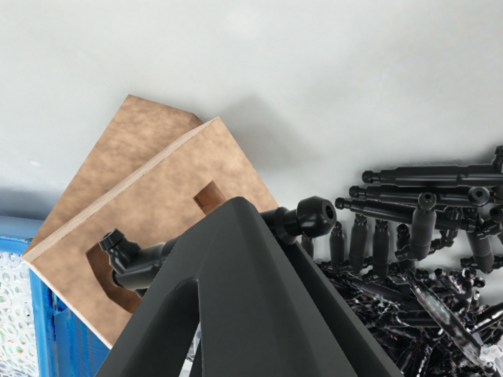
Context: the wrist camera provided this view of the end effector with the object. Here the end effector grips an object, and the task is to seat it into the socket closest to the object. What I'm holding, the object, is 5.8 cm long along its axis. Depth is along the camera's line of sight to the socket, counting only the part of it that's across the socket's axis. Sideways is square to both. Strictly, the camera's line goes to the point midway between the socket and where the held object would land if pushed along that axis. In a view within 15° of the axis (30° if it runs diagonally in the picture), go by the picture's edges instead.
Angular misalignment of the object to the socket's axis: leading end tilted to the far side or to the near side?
Near side

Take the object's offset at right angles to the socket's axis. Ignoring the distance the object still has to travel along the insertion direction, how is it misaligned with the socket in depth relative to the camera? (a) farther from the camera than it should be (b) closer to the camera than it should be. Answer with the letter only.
b

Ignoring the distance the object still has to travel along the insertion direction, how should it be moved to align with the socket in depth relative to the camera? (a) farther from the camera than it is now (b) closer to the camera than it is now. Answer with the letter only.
a

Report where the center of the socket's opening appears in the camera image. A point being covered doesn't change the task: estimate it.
(127, 278)

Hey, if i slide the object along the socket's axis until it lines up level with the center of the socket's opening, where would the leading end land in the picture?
(103, 272)

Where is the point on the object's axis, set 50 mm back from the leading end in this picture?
(284, 226)

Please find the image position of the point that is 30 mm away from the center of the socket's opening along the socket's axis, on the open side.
(172, 291)

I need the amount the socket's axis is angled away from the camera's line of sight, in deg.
18°

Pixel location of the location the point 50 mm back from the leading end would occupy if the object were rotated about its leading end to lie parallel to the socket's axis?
(233, 310)

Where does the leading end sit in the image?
(118, 276)

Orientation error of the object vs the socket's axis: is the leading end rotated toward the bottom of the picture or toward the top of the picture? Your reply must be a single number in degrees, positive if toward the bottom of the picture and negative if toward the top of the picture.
16

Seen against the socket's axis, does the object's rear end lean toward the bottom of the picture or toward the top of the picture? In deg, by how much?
Up, 16°

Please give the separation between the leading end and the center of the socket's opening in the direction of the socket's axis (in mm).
13 mm
